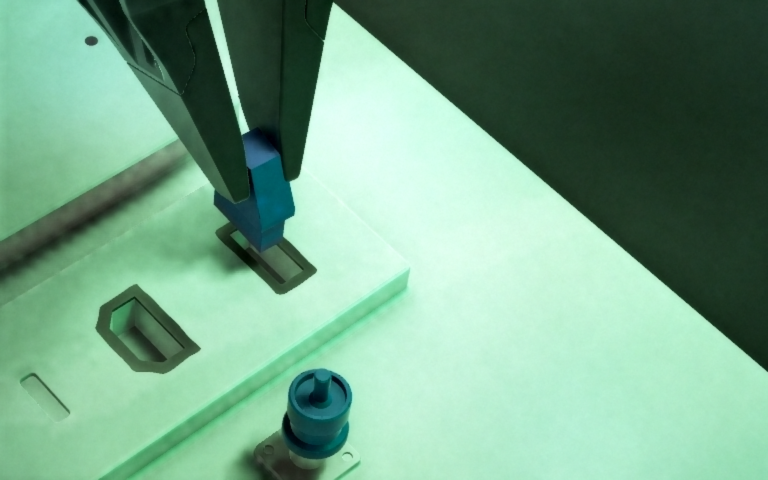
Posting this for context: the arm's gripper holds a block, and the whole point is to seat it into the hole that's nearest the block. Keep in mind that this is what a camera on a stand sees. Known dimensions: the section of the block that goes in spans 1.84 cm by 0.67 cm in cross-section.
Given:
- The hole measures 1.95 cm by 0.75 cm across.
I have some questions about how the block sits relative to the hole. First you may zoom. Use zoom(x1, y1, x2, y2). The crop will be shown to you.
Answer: zoom(160, 130, 350, 320)
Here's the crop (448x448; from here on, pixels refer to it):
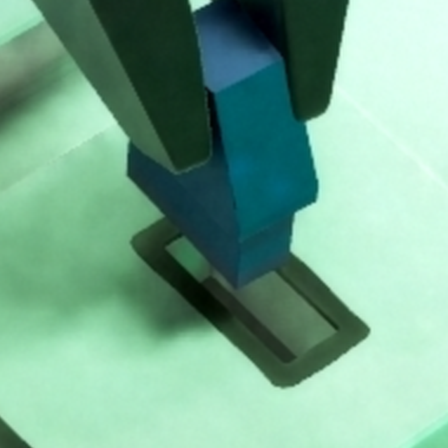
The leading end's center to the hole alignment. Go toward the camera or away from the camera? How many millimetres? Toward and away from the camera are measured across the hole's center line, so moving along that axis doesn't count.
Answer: toward, 2.6 mm
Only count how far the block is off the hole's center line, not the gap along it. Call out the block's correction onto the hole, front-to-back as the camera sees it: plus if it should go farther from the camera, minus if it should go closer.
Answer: -2.6 mm
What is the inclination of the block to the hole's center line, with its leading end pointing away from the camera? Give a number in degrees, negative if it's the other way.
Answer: -1
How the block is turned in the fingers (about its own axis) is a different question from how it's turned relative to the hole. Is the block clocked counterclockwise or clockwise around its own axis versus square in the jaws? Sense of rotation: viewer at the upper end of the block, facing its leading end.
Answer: counterclockwise
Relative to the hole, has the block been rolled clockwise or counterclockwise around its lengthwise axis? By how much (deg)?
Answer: clockwise, 3 degrees
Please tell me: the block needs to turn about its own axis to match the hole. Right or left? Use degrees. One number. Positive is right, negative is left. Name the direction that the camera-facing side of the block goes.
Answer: +3
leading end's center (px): (207, 218)
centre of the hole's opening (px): (250, 286)
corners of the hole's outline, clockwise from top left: (159, 244), (216, 209), (342, 328), (285, 366)
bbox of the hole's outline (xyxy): [159, 209, 342, 366]
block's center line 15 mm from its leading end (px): (214, 117)
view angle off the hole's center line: 38 degrees
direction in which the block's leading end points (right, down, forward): [-0.11, 0.64, 0.76]
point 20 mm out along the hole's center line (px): (261, 158)
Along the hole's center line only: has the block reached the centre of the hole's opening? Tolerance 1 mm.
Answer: no
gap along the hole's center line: 7.1 mm
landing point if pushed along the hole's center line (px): (204, 262)
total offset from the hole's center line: 5.5 mm
